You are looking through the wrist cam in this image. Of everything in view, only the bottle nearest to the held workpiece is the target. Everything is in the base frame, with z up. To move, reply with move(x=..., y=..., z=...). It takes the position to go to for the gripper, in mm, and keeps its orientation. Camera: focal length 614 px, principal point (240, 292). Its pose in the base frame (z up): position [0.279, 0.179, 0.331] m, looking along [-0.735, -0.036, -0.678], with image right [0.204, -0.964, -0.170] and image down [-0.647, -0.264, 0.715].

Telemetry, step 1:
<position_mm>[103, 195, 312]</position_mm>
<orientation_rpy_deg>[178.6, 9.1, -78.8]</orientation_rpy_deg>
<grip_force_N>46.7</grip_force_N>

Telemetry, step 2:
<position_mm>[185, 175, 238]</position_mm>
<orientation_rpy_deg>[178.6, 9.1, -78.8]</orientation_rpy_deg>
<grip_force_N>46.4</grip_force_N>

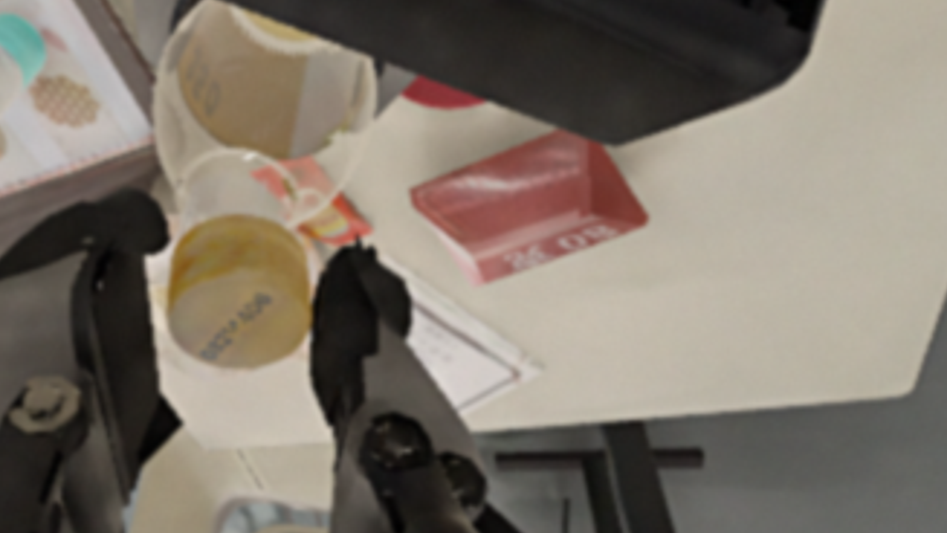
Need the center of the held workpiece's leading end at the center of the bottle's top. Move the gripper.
move(x=185, y=179, z=233)

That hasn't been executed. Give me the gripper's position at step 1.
[103, 195, 312]
